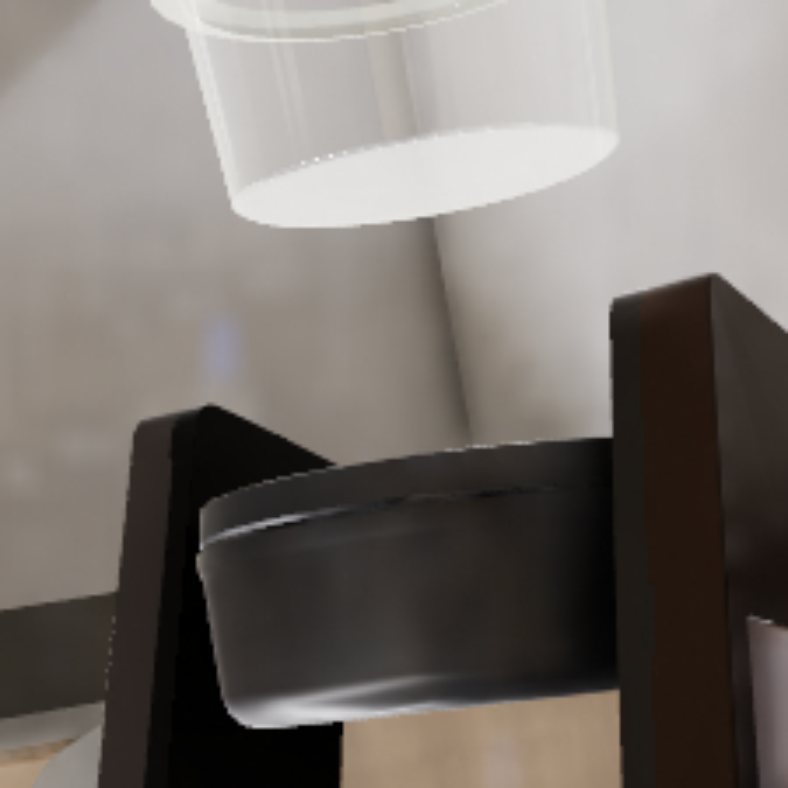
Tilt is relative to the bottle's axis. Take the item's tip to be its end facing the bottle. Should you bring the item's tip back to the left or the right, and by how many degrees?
The left, 2°
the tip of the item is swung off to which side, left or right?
right
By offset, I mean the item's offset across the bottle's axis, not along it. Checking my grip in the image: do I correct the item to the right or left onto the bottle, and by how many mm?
Right, 2 mm
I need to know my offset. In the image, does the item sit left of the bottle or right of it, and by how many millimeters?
Left of it, 2 mm
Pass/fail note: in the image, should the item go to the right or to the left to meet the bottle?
To the right
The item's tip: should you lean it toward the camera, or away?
toward
